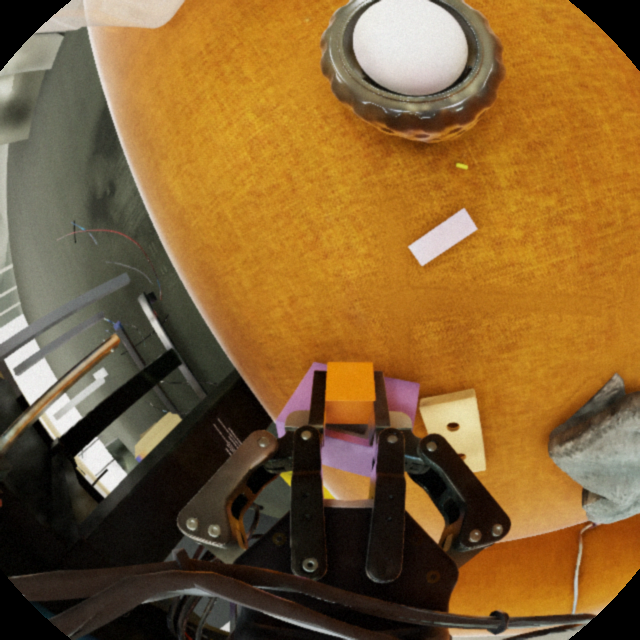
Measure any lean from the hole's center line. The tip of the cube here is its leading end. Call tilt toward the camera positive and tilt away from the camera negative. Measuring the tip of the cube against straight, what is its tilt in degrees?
-12°
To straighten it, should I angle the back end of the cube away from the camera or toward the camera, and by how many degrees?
Away from the camera, 12 degrees
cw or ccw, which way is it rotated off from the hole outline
ccw
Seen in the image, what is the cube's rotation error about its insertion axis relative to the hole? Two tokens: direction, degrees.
anticlockwise 17
